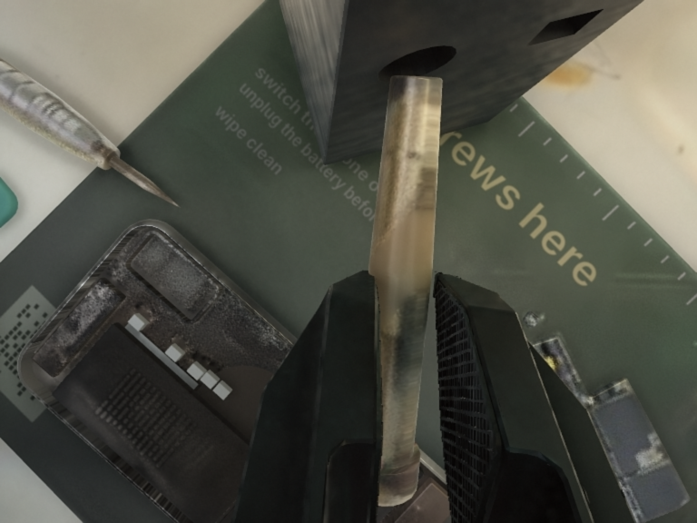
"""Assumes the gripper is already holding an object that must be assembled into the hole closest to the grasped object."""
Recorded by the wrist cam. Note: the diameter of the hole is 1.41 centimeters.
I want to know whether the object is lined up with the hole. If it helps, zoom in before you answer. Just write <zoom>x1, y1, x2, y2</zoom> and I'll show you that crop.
<zoom>310, 30, 620, 340</zoom>
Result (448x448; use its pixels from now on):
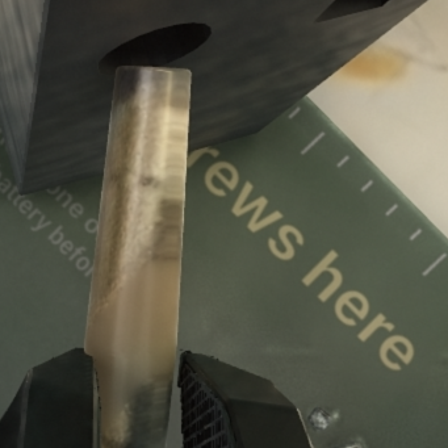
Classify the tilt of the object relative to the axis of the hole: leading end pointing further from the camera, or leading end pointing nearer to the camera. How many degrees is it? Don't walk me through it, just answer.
nearer, 14°
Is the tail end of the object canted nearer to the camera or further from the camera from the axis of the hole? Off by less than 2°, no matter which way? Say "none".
further
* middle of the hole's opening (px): (153,50)
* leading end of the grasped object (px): (153,67)
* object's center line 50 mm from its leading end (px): (122,440)
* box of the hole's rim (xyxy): [97, 22, 211, 75]
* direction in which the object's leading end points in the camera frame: [0.05, -0.95, -0.32]
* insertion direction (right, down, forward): [-0.26, -0.96, -0.02]
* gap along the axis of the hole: 2 mm
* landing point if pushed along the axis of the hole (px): (149,51)
